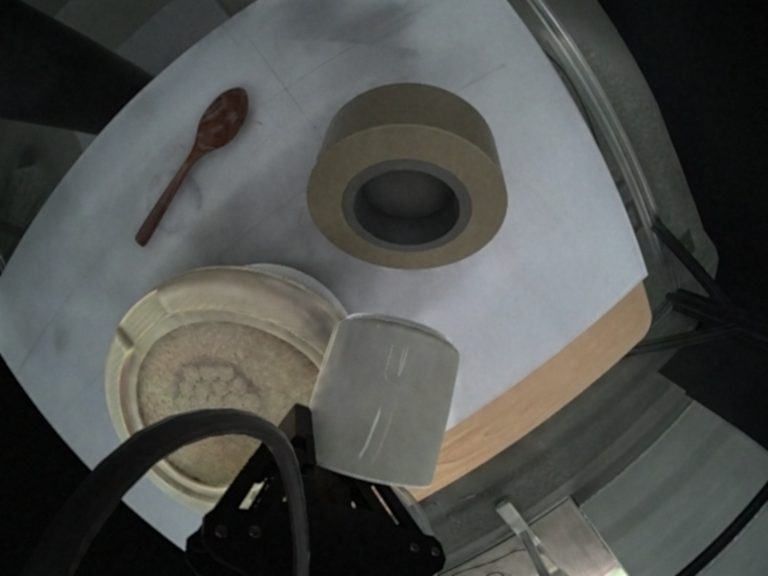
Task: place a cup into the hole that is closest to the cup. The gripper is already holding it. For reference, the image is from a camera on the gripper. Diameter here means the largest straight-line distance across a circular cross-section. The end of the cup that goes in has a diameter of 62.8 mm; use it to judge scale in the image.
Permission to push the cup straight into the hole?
Not yet. Tilt the cup's tail end 10.4° right and 9.7° towards the camera, pivoting on its leading end. Then guide it straight in.
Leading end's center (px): (399, 334)
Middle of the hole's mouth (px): (406, 211)
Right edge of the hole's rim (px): (459, 214)
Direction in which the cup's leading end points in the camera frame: [0.25, -0.89, 0.37]
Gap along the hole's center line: 83.2 mm
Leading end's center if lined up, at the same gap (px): (399, 334)
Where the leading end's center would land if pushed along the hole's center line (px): (406, 211)
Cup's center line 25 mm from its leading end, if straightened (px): (396, 383)
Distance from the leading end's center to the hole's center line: 0.5 mm
